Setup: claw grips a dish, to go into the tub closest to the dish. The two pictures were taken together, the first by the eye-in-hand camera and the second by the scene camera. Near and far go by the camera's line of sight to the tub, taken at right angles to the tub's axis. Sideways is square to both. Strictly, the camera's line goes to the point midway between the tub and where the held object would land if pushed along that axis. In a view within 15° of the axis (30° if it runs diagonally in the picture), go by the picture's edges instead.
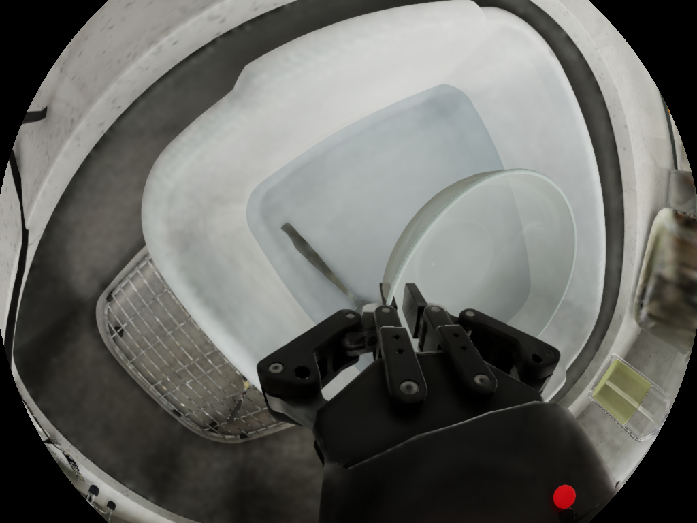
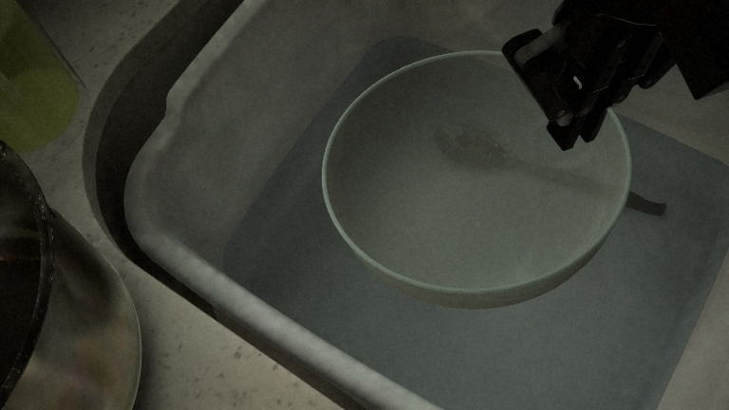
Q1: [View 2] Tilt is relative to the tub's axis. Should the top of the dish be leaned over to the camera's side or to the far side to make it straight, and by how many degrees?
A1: To the camera's side, 7 degrees.
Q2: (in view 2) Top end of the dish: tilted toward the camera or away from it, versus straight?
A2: Away
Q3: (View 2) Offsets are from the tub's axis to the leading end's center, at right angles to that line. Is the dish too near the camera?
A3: Yes
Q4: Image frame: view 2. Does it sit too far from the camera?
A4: No.
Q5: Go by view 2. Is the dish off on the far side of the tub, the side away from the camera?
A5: No
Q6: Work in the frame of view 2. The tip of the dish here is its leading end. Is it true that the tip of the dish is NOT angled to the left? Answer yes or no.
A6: yes
